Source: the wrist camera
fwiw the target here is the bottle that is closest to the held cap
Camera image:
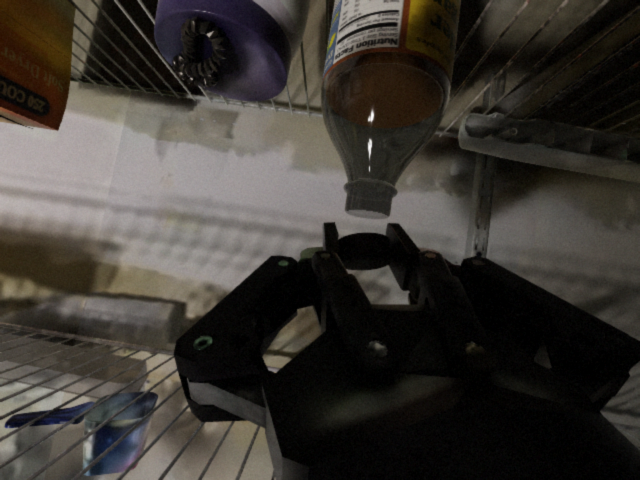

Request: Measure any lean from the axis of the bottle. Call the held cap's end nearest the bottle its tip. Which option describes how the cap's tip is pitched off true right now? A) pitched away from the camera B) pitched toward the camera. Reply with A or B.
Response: A

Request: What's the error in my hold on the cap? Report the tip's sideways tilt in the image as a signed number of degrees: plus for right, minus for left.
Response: -12°

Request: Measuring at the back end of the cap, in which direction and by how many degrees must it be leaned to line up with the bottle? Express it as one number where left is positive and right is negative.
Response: +12°
